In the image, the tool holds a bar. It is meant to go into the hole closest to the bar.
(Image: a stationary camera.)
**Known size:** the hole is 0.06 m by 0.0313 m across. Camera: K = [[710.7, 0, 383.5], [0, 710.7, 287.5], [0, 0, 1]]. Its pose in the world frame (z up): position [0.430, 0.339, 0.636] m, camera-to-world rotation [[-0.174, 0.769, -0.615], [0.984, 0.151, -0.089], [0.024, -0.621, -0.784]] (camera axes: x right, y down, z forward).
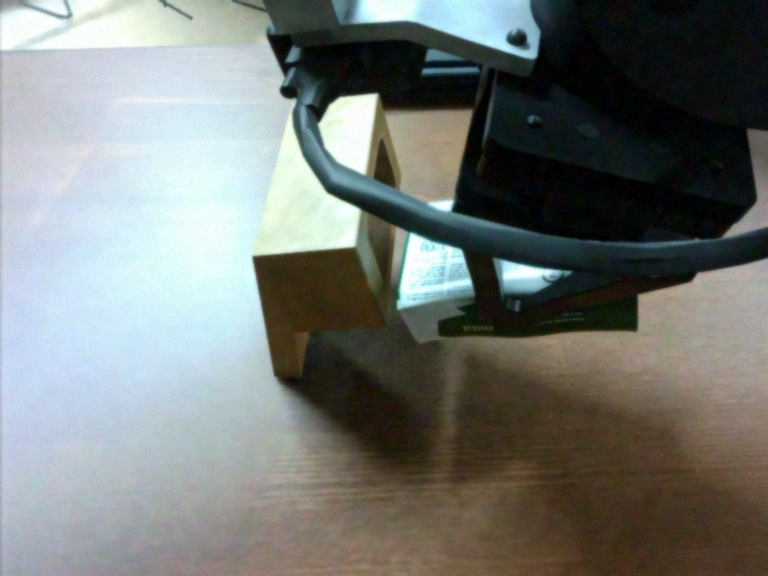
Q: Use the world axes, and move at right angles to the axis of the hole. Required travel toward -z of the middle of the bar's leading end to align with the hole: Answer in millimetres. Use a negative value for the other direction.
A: -18.4
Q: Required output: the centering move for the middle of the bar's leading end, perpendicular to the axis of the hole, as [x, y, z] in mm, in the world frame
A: [-18.8, -6.3, 18.4]
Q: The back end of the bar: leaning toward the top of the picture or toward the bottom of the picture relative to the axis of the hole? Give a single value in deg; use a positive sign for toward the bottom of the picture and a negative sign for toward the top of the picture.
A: -1
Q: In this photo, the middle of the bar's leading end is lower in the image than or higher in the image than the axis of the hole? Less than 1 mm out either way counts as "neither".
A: lower
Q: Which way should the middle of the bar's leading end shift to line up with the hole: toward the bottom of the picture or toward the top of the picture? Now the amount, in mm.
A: 27.0 mm up
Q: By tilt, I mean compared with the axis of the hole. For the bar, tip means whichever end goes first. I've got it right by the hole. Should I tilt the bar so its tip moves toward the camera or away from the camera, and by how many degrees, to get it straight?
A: Tip toward the camera, 8°
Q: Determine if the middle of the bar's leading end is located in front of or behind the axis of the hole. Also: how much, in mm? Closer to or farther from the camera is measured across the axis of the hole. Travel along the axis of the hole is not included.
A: 0.5 mm behind
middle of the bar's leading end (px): [413, 268]
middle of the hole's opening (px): [382, 204]
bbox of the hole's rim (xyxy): [368, 137, 395, 282]
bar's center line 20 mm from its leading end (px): [461, 264]
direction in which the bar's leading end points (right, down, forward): [-0.93, 0.07, 0.36]
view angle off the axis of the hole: 77°
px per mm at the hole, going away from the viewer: 0.6
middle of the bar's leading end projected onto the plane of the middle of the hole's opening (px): [388, 270]
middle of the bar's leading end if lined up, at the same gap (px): [407, 202]
